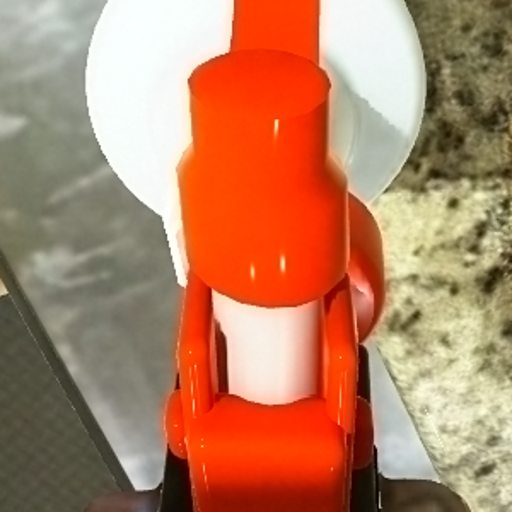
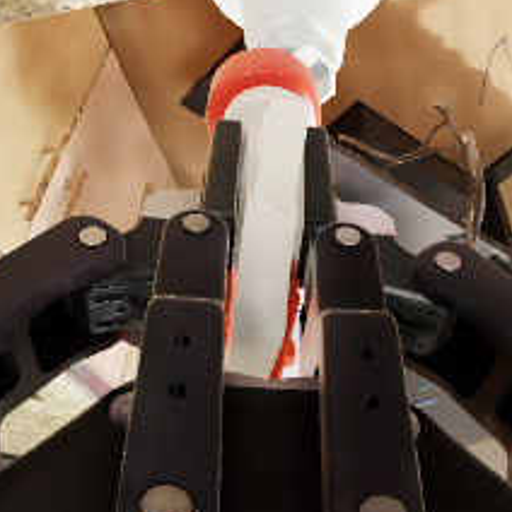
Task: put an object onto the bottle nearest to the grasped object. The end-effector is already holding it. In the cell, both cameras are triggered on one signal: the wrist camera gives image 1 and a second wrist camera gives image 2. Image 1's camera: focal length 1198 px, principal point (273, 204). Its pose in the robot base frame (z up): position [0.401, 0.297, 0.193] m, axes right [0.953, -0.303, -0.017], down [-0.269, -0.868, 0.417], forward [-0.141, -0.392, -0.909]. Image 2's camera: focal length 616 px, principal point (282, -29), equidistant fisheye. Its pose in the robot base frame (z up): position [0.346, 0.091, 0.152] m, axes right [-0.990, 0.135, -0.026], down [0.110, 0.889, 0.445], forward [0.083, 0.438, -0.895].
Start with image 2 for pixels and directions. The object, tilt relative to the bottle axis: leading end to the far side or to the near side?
far side
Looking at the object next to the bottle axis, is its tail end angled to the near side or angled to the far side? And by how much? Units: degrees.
11° to the near side
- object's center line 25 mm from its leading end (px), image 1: (285, 347)
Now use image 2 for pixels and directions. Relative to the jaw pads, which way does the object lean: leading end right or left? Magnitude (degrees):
1° left
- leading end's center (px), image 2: (263, 96)
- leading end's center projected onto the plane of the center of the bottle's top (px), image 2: (264, 83)
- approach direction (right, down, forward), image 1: [0.02, -0.42, 0.91]
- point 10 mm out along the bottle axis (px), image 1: (238, 273)
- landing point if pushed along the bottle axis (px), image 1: (289, 233)
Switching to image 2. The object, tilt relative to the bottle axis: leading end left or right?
left
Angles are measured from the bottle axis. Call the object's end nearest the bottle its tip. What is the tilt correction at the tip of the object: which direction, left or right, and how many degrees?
Right, 3°
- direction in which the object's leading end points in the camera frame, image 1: [0.04, -0.59, 0.80]
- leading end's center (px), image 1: (289, 250)
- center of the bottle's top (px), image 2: (294, 80)
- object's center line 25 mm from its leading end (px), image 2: (263, 137)
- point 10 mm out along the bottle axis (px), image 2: (294, 100)
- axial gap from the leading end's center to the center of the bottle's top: 7 mm
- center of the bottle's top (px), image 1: (241, 247)
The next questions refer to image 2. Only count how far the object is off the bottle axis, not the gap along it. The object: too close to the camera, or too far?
Too far
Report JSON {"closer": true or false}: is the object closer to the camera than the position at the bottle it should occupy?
{"closer": false}
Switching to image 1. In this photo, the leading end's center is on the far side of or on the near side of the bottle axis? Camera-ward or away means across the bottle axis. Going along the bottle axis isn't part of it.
near side
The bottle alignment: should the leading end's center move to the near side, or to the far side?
far side
